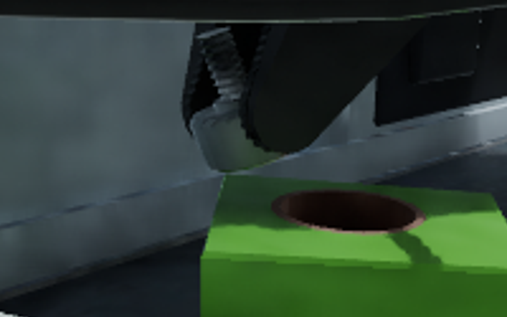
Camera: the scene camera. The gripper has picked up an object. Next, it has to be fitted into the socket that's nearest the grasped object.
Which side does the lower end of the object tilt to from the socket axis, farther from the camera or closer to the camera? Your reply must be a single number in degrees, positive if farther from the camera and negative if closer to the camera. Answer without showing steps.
2
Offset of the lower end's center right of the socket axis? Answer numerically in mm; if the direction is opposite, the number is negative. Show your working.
Lower end at (260, 153), socket at (349, 210)
Gap along the axis ≈ 5.3 mm
Pushed straight in, it lands at (259, 202)
Its miss has a component of 90.7 px left
Scale that way ≈ 9.63 px/mm
Offset = 90.7 / 9.63 = 9.4 mm
Answer: -9.4
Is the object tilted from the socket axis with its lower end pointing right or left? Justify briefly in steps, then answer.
Lower end at (260, 153)
10 mm back along its center line: (223, 60)
If it were straight, that would be at (262, 56)
The difference has a component of 39.0 px left
At about 10.49 px/mm, that's 39.0 / 10.49 = 3.7 mm
Its top leans asin(3.7 / 10) = 22° that way, so its lower end points right
Answer: Right
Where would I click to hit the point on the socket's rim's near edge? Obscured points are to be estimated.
(351, 231)
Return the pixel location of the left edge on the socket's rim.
(280, 205)
